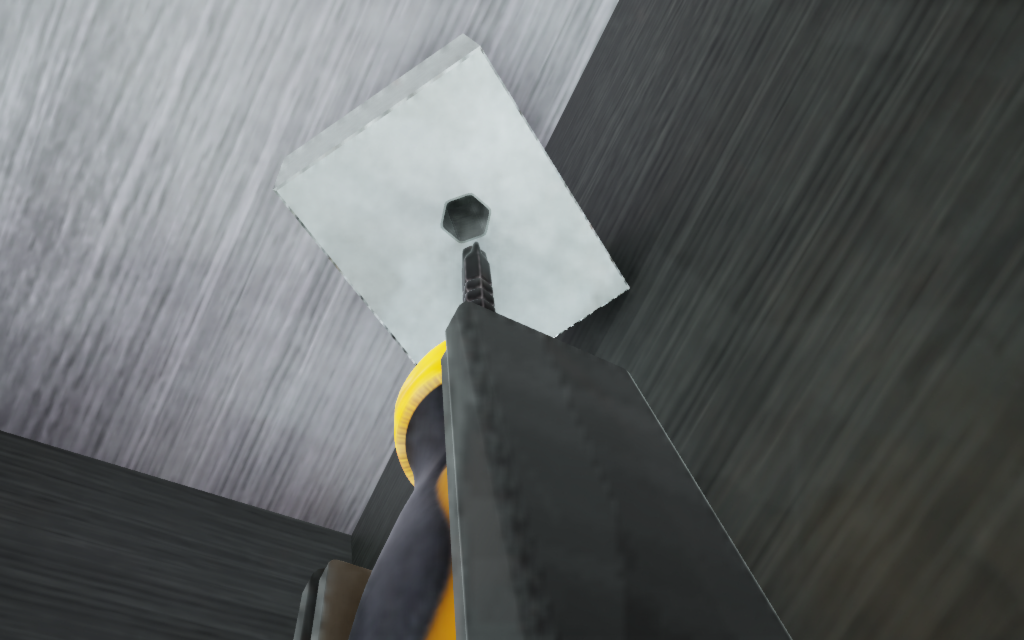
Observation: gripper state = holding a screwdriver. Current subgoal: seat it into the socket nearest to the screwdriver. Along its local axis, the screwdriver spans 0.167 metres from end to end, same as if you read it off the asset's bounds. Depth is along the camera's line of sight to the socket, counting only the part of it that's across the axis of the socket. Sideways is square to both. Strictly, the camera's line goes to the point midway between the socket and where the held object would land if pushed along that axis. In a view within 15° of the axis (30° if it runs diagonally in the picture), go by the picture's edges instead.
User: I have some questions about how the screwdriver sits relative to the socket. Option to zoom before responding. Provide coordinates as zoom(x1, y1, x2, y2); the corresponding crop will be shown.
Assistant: zoom(400, 170, 540, 310)
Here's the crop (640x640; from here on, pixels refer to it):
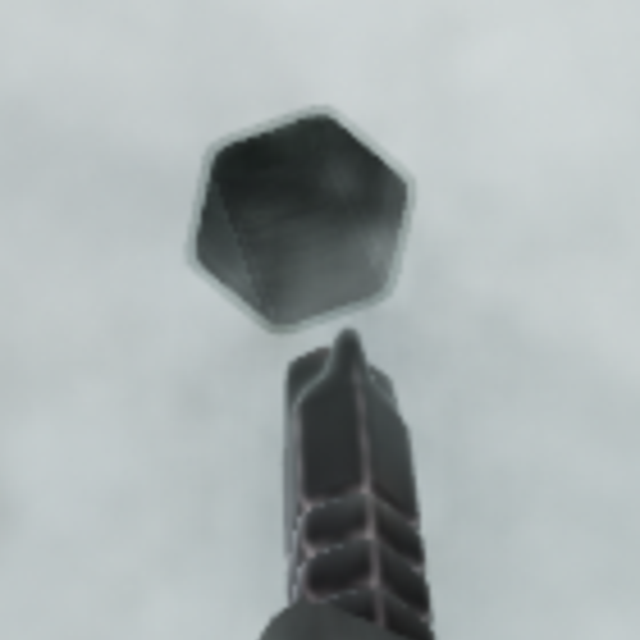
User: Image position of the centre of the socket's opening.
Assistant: x=301, y=221
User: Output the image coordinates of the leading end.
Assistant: x=337, y=348
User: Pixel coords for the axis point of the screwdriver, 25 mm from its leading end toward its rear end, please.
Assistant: x=354, y=541
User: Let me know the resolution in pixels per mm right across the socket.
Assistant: 19.2
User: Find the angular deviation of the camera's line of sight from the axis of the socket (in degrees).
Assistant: 18 deg
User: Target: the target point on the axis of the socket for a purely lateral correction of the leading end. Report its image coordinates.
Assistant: x=334, y=300
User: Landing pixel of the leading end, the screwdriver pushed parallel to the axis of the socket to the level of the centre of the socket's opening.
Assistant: x=304, y=267
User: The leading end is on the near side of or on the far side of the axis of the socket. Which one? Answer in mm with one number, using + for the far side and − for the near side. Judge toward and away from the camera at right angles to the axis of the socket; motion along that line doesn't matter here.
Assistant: 2.4
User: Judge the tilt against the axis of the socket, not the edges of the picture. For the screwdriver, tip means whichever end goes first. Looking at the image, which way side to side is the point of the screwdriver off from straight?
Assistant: Right
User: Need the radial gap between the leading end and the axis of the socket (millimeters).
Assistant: 2.5 mm
